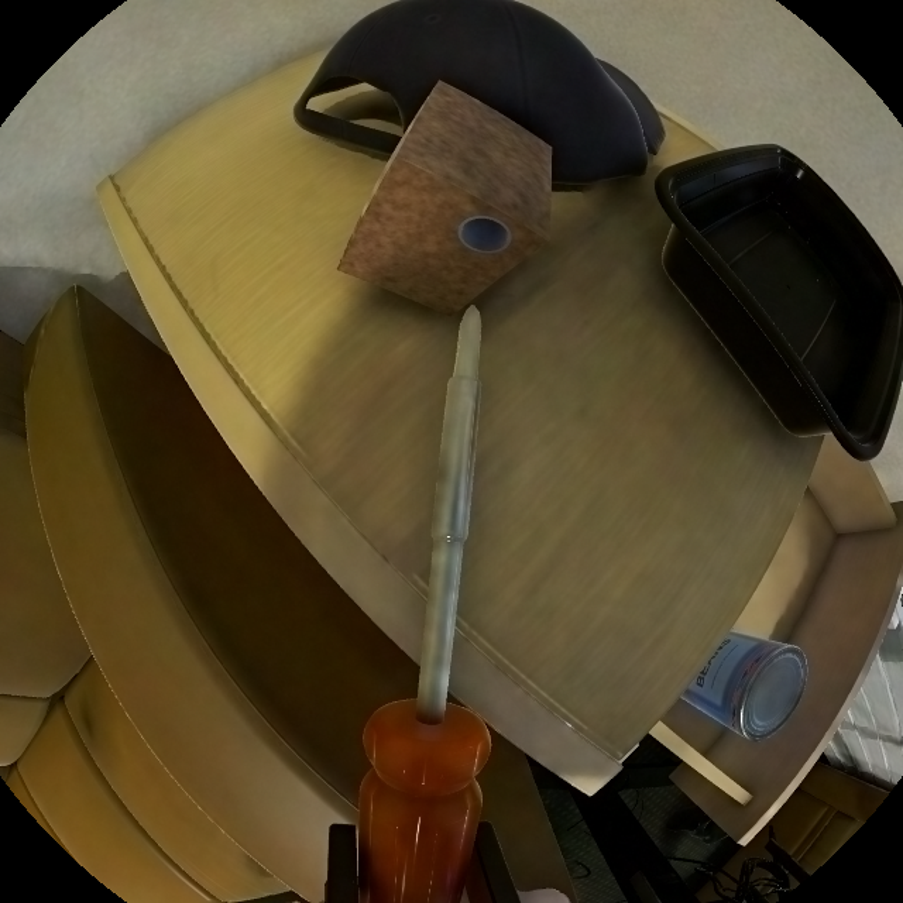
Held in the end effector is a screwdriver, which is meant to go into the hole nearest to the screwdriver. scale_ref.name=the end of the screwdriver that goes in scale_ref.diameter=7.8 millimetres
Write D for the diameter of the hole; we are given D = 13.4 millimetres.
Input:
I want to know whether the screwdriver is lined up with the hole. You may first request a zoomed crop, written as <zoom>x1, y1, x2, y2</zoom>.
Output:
<zoom>330, 130, 640, 440</zoom>
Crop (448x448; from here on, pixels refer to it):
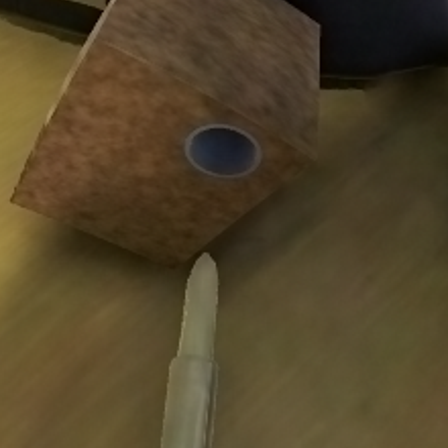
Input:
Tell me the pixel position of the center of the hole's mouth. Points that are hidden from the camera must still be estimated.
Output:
(222,152)
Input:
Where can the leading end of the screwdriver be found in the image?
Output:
(205,254)
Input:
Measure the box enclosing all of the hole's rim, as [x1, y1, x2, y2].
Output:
[189, 127, 256, 175]
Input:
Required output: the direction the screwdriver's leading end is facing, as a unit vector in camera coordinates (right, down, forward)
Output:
[0.10, -0.97, 0.22]
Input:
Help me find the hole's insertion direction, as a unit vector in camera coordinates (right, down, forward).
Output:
[0.17, -0.96, 0.23]
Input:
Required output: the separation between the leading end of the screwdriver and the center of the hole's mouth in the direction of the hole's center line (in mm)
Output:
24.5
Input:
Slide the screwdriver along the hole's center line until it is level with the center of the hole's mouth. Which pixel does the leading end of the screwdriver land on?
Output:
(222,159)
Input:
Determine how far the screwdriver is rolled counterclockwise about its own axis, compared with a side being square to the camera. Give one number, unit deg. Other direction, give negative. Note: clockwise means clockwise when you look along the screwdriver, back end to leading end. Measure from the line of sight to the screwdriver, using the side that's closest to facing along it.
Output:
-14
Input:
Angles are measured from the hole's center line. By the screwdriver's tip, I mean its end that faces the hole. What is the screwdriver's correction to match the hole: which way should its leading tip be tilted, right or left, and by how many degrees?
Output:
Right, 4 degrees
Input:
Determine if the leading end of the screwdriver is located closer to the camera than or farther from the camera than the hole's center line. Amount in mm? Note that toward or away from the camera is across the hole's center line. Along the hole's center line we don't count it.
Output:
2.0 mm farther
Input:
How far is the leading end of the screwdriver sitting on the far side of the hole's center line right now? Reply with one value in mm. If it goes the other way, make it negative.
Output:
2.0
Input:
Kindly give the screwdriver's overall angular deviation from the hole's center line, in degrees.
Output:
4
